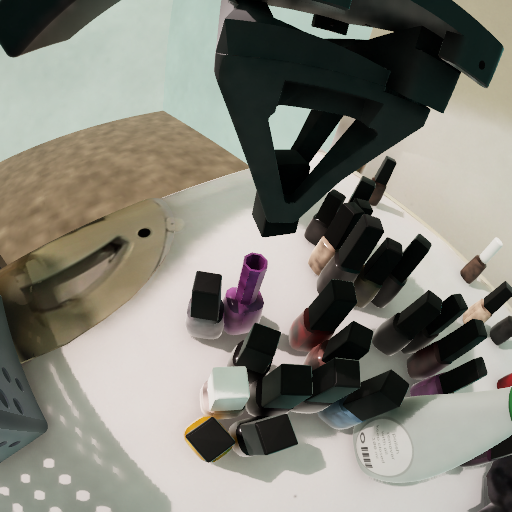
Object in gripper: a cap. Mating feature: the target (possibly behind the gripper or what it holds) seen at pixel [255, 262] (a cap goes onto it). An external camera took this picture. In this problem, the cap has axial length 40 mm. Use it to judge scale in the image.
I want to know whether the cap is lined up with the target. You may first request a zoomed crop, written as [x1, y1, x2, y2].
[200, 120, 390, 310]
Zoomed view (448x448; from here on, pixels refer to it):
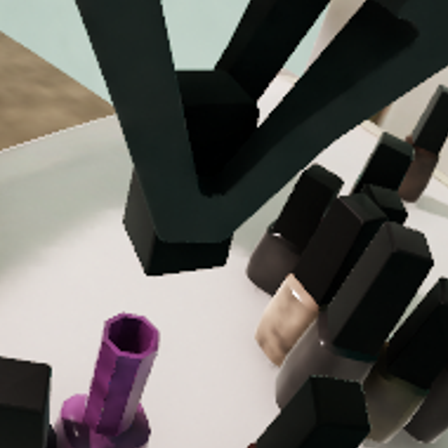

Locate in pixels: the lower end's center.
(173, 241)

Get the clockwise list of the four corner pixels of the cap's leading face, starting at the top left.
(120, 219), (196, 210), (228, 266), (146, 277)

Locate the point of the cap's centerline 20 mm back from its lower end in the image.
(188, 171)

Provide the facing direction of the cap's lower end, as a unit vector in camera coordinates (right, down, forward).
[-0.11, 0.64, 0.76]

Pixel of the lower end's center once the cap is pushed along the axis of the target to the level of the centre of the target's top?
(150, 313)

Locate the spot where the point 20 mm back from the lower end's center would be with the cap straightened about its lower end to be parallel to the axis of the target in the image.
(196, 170)

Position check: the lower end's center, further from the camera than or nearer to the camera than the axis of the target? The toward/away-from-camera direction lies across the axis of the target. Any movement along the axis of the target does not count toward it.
further

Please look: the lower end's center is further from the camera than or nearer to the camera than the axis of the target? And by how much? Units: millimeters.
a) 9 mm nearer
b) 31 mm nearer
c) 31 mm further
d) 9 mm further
d

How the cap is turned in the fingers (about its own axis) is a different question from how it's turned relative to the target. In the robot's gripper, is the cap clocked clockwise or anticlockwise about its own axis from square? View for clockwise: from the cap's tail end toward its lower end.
anticlockwise

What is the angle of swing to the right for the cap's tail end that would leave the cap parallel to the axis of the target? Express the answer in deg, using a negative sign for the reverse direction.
4.1

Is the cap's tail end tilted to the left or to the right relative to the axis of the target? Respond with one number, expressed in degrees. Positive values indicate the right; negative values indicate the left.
-4.1

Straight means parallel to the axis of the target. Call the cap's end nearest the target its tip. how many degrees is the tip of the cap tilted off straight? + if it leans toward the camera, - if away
-2.3°
